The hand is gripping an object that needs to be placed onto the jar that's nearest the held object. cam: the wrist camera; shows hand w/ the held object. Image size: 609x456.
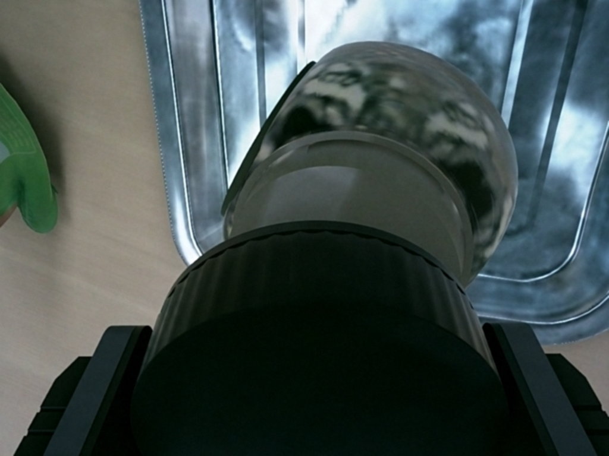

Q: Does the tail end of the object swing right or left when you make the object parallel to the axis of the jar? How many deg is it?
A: left, 14°
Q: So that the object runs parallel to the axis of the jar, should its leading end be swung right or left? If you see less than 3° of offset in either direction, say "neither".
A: right
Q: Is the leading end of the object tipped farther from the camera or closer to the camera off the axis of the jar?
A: closer
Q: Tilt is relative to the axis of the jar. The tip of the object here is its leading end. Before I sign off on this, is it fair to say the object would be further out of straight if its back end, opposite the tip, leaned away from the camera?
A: Yes
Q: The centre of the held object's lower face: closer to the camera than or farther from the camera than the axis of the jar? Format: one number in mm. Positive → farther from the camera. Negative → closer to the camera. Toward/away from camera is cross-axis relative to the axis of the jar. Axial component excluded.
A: 5.4
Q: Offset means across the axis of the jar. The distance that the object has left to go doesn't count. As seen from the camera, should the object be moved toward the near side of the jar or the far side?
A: near
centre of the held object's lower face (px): [316, 351]
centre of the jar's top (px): [336, 278]
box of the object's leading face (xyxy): [159, 220, 476, 443]
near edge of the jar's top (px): [372, 171]
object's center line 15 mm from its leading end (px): [316, 416]
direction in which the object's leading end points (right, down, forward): [0.02, -0.54, 0.84]
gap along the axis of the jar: 19.6 mm
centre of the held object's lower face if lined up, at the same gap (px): [318, 330]
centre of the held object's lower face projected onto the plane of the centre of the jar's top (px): [334, 297]
